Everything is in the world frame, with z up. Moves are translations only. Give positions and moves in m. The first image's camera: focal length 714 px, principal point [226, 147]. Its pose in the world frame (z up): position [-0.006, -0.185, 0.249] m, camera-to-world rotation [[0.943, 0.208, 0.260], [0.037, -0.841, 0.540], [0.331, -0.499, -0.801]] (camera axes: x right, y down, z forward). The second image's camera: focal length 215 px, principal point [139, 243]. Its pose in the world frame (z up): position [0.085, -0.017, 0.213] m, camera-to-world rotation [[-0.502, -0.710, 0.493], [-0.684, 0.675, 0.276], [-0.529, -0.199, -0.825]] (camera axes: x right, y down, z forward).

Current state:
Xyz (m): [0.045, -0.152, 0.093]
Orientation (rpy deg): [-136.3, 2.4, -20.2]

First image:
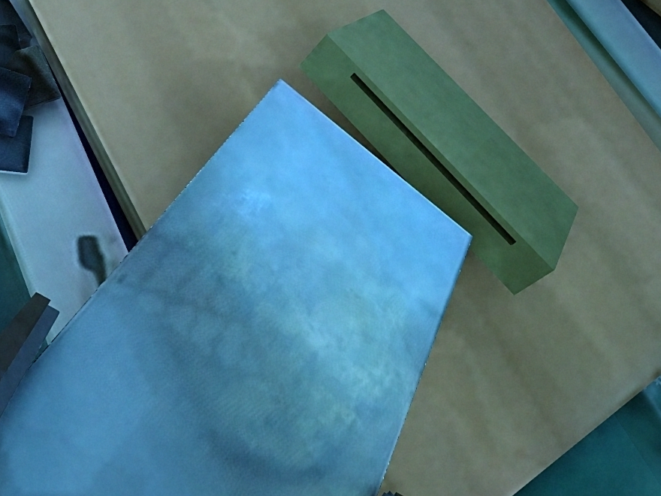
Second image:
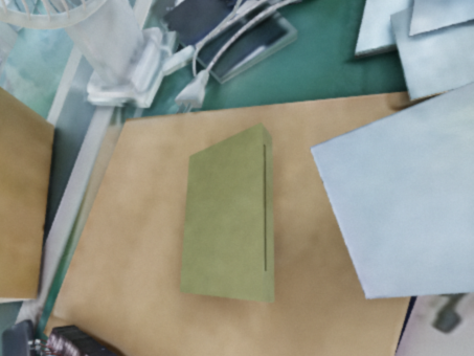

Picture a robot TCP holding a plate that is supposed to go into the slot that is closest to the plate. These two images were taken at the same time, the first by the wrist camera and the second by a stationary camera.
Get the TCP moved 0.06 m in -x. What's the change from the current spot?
[-0.060, 0.000, 0.000]
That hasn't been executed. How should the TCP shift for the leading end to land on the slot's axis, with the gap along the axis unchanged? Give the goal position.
[0.054, -0.161, 0.092]
